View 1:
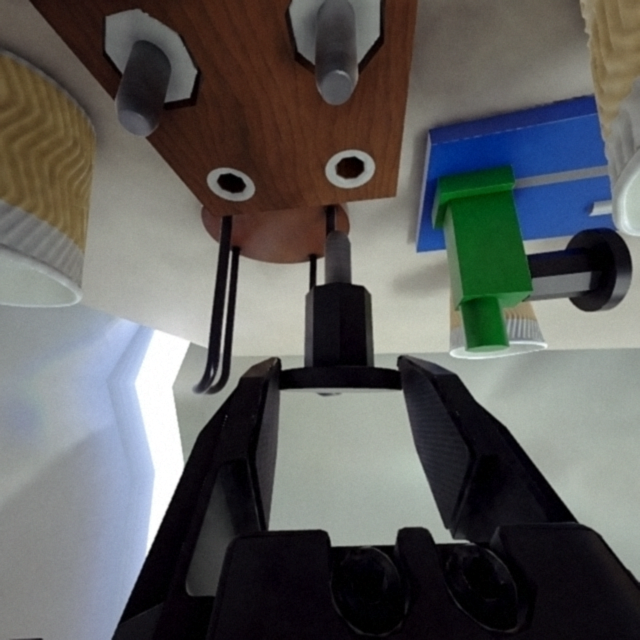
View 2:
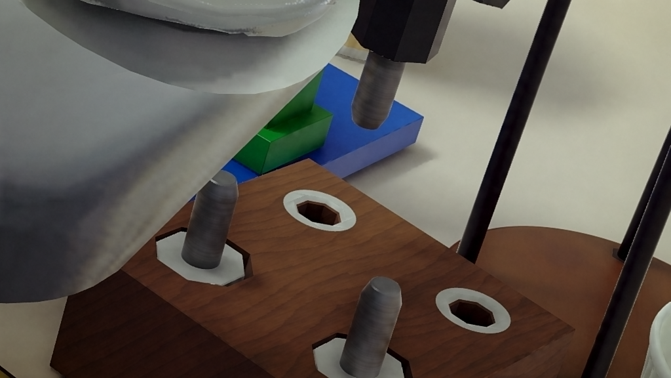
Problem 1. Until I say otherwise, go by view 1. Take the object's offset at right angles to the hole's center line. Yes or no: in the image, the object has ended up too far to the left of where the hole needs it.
Yes
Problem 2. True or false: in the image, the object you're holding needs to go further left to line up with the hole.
False
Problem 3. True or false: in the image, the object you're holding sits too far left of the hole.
True
